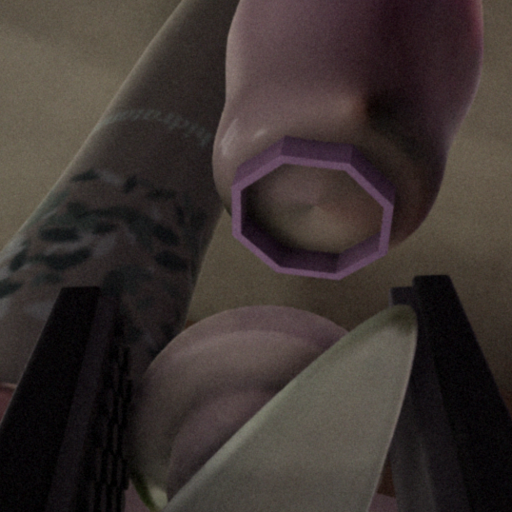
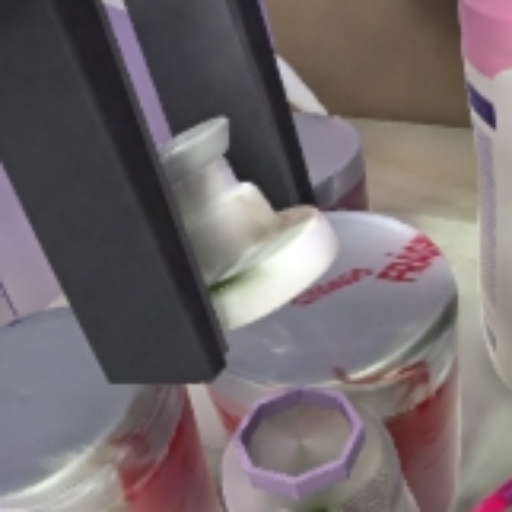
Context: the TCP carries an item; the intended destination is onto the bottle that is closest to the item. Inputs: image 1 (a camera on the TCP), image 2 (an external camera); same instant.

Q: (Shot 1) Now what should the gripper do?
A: Swing the item's rear end 4 degrees left and 24 degrees to the far side, pivoting on its leading end. Then push it straight on.
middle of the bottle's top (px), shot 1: (311, 222)
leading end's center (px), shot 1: (266, 415)
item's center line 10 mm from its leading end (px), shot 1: (262, 463)
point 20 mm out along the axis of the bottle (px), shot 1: (289, 320)
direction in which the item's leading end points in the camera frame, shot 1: [-0.09, -0.29, 0.95]
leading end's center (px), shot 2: (258, 289)
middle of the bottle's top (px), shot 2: (297, 430)
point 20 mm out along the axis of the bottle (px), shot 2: (277, 356)
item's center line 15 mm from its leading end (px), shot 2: (213, 212)
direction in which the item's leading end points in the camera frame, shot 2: [0.50, 0.83, 0.25]
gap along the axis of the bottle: 35.5 mm
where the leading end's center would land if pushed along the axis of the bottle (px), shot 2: (296, 430)
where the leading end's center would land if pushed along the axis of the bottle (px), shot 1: (310, 221)
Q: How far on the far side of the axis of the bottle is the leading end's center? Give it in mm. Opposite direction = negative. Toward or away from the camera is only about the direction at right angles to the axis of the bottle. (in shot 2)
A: 0.0
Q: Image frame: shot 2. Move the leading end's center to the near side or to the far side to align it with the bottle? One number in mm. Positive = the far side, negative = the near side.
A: 0.0
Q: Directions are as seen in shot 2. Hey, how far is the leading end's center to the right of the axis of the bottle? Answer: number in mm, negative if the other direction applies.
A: -0.2
